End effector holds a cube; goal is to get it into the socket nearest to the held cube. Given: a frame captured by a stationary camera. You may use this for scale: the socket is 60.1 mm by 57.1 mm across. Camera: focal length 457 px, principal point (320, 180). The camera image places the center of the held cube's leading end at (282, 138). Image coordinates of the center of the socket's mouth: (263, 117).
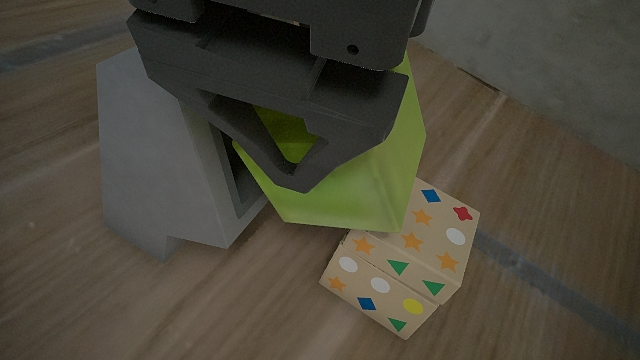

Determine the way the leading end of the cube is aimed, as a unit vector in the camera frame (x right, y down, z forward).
[-0.89, -0.05, 0.46]
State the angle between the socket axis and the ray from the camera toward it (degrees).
57.3°
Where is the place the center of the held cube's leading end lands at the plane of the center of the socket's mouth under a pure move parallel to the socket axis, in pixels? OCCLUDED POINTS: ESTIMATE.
(267, 137)
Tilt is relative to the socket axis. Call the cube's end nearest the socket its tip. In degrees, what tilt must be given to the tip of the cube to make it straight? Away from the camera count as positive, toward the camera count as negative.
-1.9°
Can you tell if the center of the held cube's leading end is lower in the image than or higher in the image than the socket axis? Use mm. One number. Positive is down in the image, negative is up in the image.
9.1
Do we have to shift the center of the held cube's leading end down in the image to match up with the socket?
No
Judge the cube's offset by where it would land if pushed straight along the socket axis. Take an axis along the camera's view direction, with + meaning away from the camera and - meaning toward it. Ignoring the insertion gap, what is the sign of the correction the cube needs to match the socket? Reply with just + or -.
-
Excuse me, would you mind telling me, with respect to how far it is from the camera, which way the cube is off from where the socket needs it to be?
Too far from the camera
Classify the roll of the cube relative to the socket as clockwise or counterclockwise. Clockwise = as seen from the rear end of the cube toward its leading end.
Counterclockwise
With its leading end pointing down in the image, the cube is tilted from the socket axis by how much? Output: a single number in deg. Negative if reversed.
4.7
